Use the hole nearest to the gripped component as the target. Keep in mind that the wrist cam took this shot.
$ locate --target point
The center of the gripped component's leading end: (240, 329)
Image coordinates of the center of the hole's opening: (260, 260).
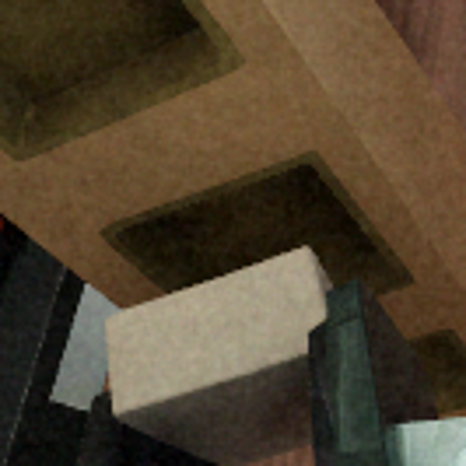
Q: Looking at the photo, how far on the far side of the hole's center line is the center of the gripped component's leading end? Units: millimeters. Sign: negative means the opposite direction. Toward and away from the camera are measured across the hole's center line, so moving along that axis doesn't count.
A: -1.3
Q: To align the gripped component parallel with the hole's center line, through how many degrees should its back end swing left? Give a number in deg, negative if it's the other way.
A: 11
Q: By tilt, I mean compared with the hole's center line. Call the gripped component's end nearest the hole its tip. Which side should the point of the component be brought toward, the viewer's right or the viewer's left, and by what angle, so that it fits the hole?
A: The viewer's right, 11°
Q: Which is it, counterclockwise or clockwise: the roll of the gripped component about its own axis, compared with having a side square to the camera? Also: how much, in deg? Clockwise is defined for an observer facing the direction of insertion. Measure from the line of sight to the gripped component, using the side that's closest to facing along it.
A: 16° counterclockwise
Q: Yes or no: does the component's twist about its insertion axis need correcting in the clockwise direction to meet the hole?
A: No
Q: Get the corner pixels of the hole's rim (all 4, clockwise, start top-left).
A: (108, 233), (308, 162), (403, 281), (224, 332)
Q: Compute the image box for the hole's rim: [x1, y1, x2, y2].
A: [108, 162, 403, 332]
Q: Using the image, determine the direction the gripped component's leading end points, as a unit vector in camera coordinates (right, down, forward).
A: [-0.16, -0.64, 0.75]
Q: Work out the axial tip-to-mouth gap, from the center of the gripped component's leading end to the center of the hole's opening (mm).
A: 13.2
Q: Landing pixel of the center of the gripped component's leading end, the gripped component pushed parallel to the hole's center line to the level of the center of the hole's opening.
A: (243, 254)
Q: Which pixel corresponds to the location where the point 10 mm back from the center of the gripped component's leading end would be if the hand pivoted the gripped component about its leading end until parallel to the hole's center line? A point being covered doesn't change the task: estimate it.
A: (237, 392)
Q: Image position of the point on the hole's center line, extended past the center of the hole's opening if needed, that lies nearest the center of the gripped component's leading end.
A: (258, 335)
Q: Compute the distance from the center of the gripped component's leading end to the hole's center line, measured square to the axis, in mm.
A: 3.0
